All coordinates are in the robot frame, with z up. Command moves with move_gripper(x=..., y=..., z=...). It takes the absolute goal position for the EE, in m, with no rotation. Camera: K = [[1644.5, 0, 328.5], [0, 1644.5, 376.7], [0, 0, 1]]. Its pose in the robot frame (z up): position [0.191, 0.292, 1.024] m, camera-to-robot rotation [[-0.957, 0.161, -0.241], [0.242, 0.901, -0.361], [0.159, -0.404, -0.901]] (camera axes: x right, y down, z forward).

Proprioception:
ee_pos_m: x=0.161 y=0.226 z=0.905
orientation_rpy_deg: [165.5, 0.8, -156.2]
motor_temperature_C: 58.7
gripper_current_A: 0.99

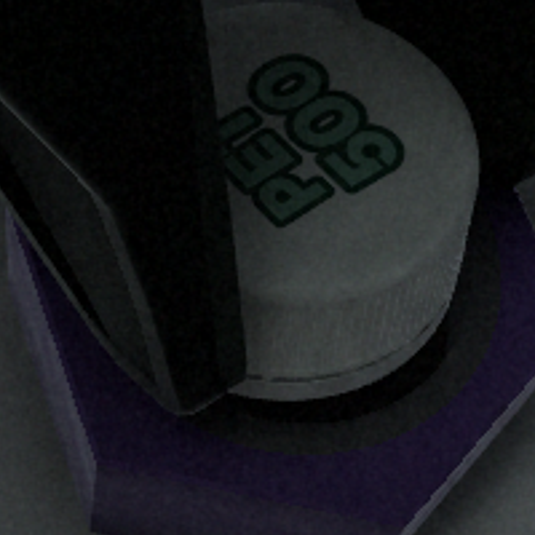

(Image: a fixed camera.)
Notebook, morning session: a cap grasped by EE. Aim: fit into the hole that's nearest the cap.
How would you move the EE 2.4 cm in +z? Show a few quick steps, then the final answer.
Now at x=0.161 y=0.226 z=0.905
Move by x=0.000 y=0.000 z=0.024
x: 0.161 + 0.000 = 0.161
y: 0.226 + 0.000 = 0.226
z: 0.905 + 0.024 = 0.929
=> move_gripper(x=0.161, y=0.226, z=0.929)

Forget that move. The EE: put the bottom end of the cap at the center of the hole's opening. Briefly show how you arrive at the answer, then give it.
Now at x=0.161 y=0.226 z=0.905
Move by x=-0.002 y=-0.001 z=-0.004
x: 0.161 - 0.002 = 0.159
y: 0.226 - 0.001 = 0.225
z: 0.905 - 0.004 = 0.901
=> move_gripper(x=0.159, y=0.225, z=0.901)
